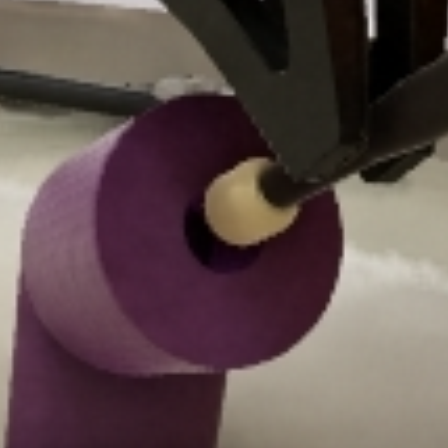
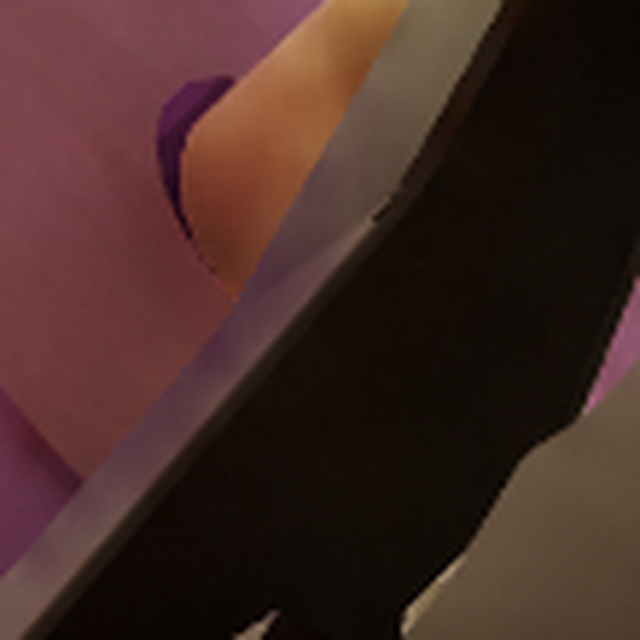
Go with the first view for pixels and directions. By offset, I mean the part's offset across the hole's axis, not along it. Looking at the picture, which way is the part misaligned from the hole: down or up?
Up

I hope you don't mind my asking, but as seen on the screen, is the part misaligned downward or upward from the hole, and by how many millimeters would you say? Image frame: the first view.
Upward, 2 mm

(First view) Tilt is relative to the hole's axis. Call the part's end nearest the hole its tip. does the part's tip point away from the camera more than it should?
no

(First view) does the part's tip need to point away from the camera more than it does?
yes

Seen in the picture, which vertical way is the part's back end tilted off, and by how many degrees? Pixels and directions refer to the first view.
Up, 5°

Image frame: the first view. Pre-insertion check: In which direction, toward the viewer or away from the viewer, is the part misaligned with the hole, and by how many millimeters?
Away from the viewer, 2 mm

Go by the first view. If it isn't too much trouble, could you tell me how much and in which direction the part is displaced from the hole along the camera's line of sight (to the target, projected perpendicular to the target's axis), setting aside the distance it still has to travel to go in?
2 mm away from the camera
